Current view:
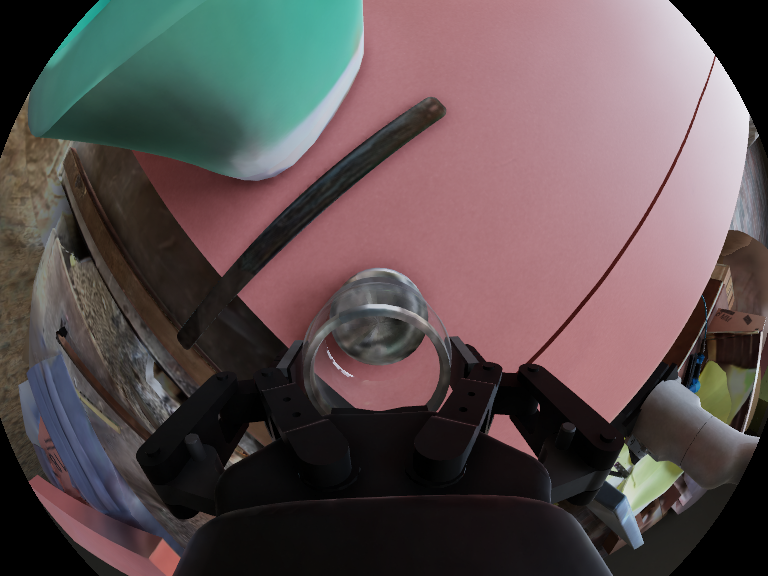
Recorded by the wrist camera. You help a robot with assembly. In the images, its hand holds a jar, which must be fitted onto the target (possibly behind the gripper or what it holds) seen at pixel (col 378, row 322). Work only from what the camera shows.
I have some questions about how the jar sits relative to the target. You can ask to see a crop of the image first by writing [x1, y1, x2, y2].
[280, 240, 470, 430]
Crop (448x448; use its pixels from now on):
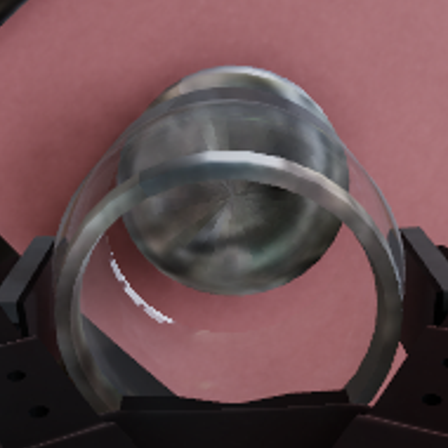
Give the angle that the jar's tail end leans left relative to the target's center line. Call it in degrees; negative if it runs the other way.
-0.8
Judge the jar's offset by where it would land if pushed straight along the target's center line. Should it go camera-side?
Yes.
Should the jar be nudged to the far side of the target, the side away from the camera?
No
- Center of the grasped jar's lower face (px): (228, 223)
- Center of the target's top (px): (232, 194)
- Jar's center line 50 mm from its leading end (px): (228, 302)
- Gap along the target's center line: 11.5 mm
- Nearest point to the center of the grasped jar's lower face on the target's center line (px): (231, 207)
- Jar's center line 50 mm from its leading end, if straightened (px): (224, 305)
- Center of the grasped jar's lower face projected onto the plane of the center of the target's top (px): (229, 210)
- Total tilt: 1.2 deg
